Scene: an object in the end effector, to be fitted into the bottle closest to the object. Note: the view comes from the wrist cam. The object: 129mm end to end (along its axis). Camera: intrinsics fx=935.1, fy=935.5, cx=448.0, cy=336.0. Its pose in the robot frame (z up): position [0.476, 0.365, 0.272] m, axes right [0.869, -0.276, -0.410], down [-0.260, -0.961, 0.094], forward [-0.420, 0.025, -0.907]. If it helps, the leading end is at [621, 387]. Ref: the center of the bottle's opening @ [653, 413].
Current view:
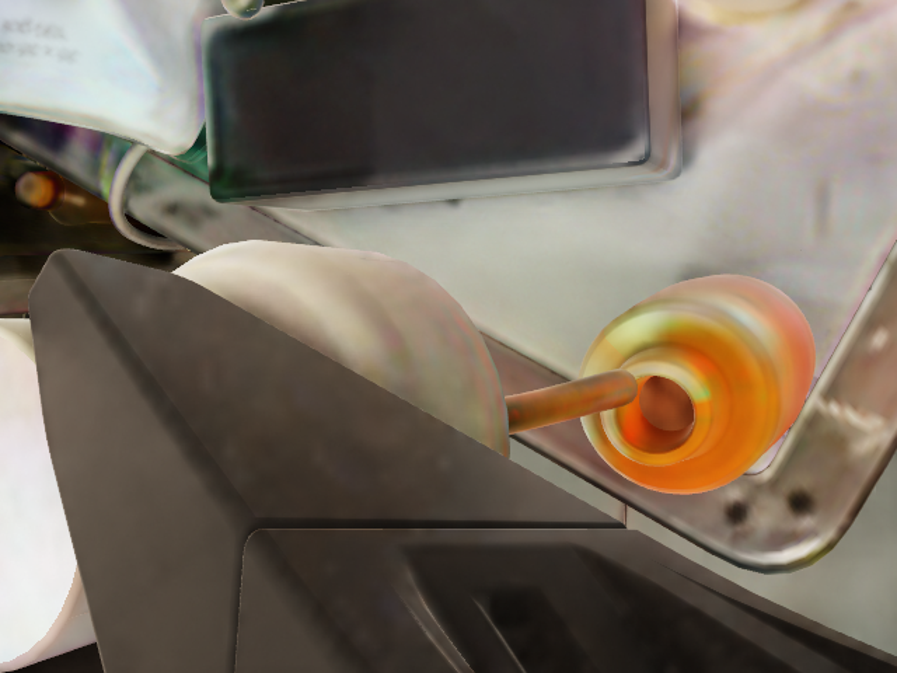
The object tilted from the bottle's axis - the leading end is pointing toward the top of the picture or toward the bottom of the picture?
Down

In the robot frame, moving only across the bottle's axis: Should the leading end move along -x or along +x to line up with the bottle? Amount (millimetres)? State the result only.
3.3 mm +x

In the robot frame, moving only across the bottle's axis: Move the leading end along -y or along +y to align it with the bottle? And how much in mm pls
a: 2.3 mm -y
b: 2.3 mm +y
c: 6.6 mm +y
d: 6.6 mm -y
d

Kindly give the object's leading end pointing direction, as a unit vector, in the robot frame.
[0.07, -0.11, -0.99]

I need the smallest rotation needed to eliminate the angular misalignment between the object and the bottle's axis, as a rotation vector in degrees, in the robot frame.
[6, 4, 0]

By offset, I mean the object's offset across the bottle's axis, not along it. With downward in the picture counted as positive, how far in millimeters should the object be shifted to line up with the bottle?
+5.3 mm
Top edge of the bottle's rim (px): [654, 374]
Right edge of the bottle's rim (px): [694, 416]
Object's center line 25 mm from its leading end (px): [570, 395]
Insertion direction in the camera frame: [0.41, -0.09, 0.91]
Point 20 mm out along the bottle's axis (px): [628, 434]
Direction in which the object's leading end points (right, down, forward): [0.49, 0.00, 0.87]
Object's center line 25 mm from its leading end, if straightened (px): [584, 409]
